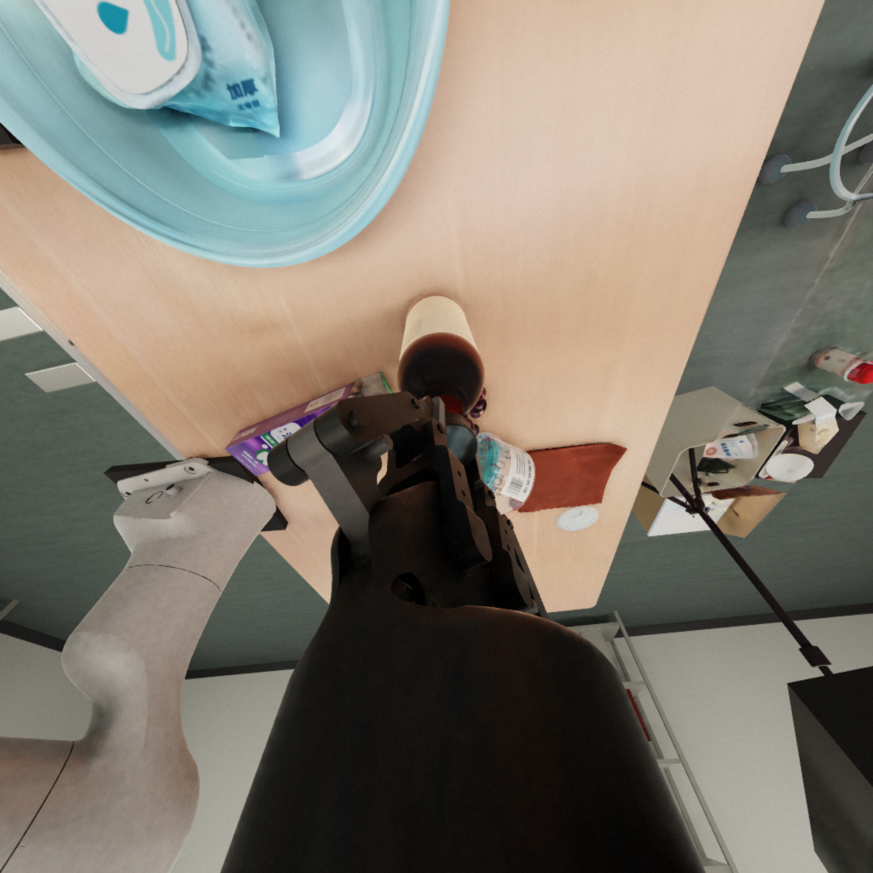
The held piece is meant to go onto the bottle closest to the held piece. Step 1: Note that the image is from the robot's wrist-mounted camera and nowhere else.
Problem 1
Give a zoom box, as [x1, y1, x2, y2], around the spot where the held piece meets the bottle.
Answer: [380, 360, 500, 480]
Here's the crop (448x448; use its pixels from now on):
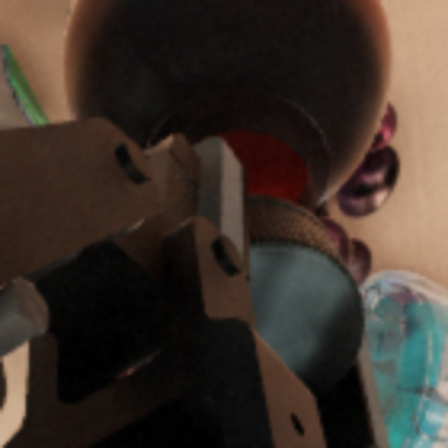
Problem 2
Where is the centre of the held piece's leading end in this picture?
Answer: [246, 284]
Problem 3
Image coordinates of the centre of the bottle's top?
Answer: [236, 173]
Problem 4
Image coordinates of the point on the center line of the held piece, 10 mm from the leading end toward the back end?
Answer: [257, 312]
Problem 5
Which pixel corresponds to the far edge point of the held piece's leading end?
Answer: [256, 368]
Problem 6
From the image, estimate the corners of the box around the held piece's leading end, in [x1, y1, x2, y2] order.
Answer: [149, 194, 341, 369]
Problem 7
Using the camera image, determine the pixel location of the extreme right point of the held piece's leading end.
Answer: [341, 271]
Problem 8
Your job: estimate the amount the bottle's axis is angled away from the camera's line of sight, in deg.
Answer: 33
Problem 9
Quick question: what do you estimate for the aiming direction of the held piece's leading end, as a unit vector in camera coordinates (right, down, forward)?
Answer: [-0.13, -0.42, 0.90]
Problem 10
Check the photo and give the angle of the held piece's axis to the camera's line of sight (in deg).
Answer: 27
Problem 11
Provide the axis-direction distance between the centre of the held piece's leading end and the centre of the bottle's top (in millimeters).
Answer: 25
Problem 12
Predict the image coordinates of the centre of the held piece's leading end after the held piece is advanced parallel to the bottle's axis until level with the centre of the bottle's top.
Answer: [238, 197]
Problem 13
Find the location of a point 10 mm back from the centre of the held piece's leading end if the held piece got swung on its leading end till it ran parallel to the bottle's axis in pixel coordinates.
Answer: [249, 325]
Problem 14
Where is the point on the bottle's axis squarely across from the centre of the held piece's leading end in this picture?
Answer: [244, 259]
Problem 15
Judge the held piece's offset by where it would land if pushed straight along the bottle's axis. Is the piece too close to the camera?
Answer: No.
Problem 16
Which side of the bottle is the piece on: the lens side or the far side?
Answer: the far side
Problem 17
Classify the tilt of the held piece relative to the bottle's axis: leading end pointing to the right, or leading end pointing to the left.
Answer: left
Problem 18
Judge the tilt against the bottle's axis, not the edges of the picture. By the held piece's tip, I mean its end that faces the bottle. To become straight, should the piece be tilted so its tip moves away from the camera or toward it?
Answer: It should be tilted so its tip moves toward the camera.
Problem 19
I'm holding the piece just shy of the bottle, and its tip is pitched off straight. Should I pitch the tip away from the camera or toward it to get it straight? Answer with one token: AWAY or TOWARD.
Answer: TOWARD
